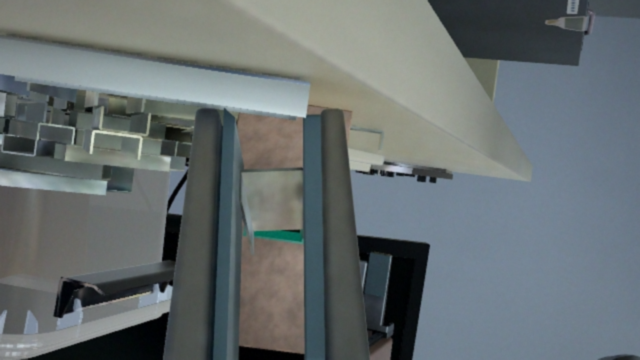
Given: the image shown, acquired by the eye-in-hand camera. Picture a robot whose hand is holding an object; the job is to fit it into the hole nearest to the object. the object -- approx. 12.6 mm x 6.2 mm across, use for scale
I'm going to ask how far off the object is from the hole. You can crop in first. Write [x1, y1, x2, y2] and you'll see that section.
[130, 90, 400, 360]
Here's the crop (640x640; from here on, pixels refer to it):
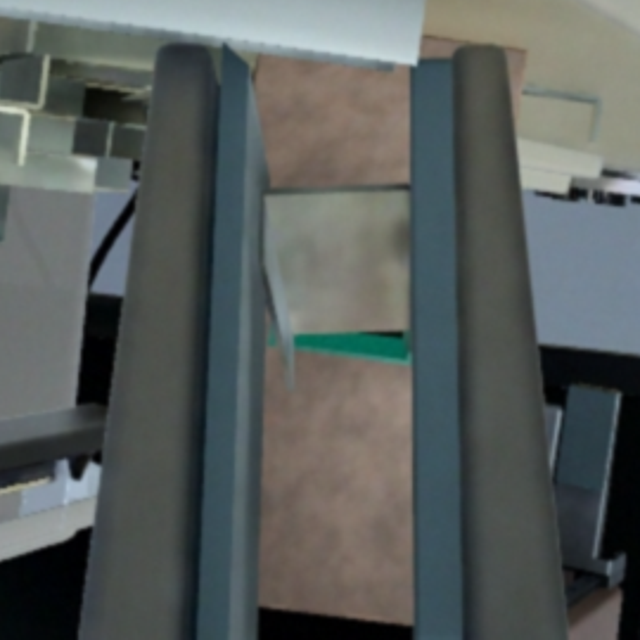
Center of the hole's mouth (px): (347, 316)
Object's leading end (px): (352, 356)
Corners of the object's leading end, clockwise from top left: (287, 328), (415, 323), (418, 384), (287, 390)
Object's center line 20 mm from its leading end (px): (344, 287)
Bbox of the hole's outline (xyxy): [277, 272, 417, 360]
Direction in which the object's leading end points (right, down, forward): [-0.02, 0.38, 0.93]
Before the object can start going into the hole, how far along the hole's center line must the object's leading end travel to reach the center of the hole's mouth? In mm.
Unclear when looking along the axis: probably 0 to 19 mm. A side view would help.
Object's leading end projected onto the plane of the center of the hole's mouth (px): (352, 343)
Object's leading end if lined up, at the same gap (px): (346, 327)
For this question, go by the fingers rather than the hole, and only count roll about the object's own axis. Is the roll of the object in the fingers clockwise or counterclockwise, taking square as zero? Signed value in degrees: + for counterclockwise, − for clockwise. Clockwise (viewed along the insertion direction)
2
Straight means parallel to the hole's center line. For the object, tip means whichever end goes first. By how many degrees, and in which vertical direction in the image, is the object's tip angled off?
24° down
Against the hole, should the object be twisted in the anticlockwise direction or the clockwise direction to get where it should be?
clockwise
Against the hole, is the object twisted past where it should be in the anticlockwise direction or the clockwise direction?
anticlockwise
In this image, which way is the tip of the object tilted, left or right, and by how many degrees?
Right, 2 degrees
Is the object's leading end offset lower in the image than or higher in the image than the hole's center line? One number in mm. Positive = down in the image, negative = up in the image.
3
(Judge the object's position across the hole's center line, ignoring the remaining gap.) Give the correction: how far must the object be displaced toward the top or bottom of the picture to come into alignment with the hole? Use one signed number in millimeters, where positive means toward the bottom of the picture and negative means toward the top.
-3 mm
